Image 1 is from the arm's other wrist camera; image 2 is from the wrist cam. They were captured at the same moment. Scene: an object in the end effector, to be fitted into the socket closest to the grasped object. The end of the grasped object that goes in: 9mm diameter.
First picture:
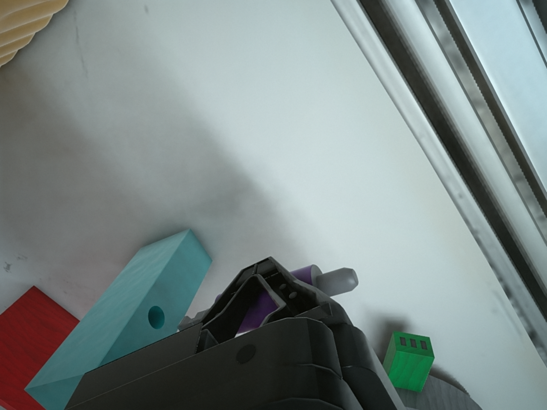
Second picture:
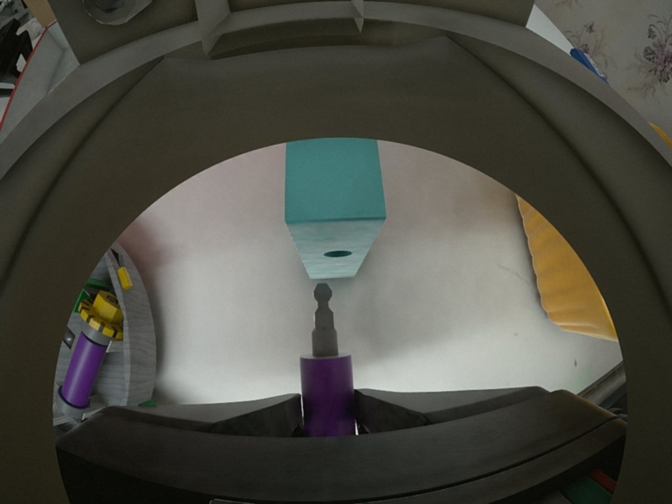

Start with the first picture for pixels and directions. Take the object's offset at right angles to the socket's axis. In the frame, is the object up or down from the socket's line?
It's down from the line in the frame.
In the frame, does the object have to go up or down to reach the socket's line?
It has to go up in the frame.
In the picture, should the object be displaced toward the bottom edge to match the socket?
No
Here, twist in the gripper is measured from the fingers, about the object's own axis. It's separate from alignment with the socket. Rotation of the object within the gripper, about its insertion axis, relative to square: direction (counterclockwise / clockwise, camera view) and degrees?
clockwise, 6°
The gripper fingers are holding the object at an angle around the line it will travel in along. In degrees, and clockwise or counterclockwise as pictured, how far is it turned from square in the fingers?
6 degrees, clockwise
